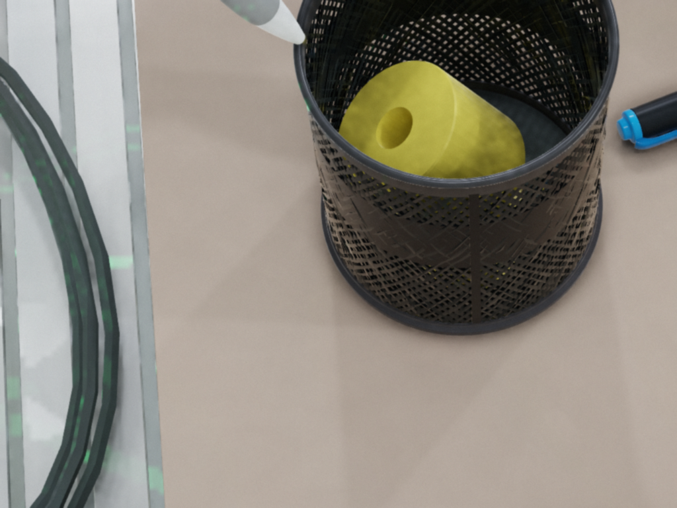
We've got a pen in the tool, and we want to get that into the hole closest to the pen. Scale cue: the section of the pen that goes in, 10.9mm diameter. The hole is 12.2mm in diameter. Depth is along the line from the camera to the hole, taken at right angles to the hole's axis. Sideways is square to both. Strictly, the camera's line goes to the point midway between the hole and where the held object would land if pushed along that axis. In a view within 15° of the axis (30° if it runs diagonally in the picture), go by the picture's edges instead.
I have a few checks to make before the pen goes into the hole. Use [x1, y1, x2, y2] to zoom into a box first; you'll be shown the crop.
[220, 0, 460, 240]
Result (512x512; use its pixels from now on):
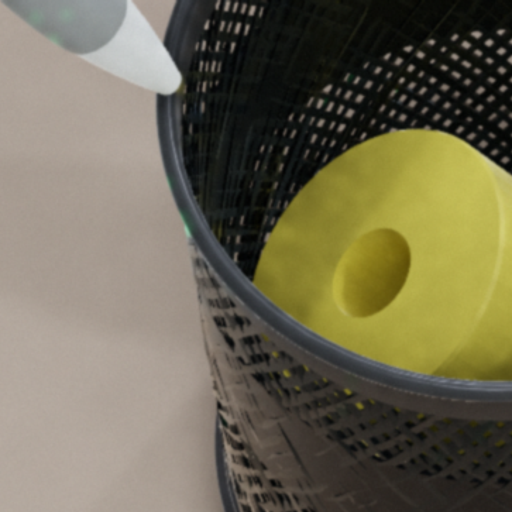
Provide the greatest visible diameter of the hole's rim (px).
98 px
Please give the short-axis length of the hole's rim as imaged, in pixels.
68 px
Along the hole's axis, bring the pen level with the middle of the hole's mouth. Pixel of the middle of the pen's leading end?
[376, 224]
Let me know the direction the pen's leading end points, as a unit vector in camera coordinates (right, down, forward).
[0.55, 0.40, 0.73]
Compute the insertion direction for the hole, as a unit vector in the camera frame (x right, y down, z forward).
[0.62, 0.36, 0.70]
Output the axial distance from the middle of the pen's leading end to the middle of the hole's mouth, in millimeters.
41.1 mm
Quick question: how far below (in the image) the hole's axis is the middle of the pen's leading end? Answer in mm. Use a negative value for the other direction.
-5.4
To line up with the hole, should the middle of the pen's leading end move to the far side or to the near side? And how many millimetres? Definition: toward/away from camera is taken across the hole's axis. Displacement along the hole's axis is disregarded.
near side, 4.1 mm
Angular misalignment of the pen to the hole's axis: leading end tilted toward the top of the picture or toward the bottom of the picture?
down
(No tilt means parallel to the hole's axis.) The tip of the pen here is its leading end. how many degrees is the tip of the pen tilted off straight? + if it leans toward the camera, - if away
-2°
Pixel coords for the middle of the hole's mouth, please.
[371, 272]
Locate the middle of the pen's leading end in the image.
[170, 83]
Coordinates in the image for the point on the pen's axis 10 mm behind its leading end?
[122, 42]
